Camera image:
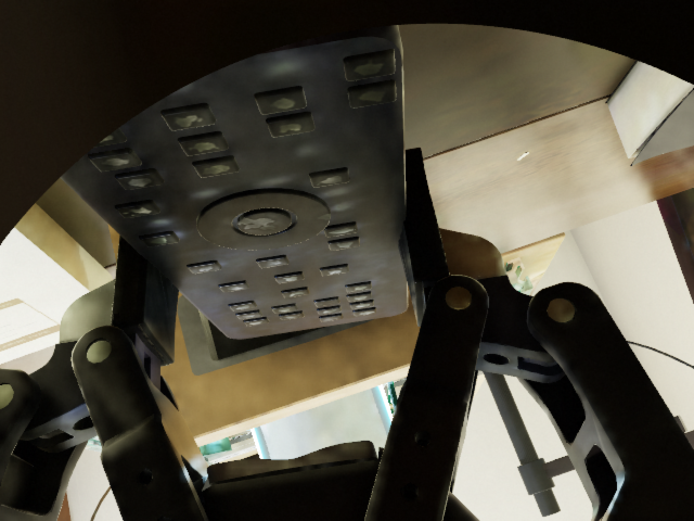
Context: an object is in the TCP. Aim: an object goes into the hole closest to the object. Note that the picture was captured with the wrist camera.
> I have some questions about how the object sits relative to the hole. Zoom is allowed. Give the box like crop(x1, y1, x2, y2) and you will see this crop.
crop(120, 30, 550, 460)
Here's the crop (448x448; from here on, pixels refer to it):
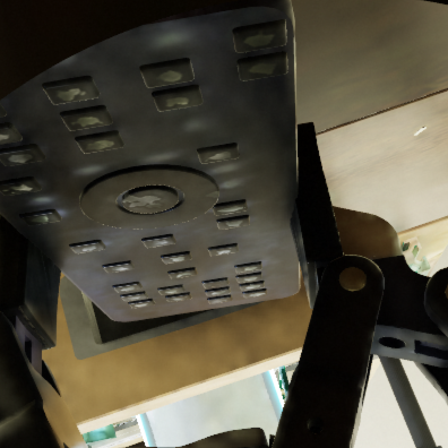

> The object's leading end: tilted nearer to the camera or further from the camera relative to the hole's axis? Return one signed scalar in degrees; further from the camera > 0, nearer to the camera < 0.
-1

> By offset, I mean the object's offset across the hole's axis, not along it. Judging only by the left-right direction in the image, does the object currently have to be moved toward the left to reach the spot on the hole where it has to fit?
Yes

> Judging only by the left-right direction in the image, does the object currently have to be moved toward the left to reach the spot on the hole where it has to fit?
Yes

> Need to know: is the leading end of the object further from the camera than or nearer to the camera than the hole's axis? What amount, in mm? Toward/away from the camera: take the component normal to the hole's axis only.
4.6 mm nearer

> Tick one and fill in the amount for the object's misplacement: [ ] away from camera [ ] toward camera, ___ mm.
Toward camera, 4.6 mm

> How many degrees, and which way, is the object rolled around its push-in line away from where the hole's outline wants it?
11° clockwise.

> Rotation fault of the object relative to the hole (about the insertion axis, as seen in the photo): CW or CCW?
CW

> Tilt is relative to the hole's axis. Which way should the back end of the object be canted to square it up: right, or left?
It should be canted right.

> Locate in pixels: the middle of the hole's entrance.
(174, 283)

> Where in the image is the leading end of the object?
(203, 277)

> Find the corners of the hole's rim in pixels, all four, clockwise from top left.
(77, 277), (247, 222), (271, 289), (96, 348)

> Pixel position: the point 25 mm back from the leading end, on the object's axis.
(191, 250)

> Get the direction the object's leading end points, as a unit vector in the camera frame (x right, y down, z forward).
[0.09, 0.35, 0.93]

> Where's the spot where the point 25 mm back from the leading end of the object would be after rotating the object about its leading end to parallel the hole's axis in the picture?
(195, 250)

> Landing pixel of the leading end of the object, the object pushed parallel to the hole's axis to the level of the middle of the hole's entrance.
(205, 286)

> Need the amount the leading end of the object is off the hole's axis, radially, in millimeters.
10.5
